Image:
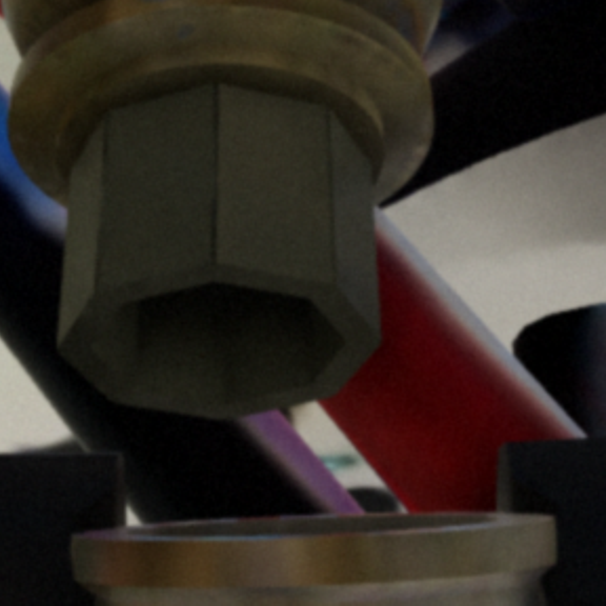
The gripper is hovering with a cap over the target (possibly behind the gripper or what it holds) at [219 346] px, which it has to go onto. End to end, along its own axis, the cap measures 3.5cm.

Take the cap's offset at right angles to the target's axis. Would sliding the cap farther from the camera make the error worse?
Yes

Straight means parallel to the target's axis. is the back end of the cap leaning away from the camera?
yes

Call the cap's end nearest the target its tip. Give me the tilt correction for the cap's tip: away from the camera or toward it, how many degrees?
Away from the camera, 23.8°

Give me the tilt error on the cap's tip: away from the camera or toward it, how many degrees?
Toward the camera, 23.8°

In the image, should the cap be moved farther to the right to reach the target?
No
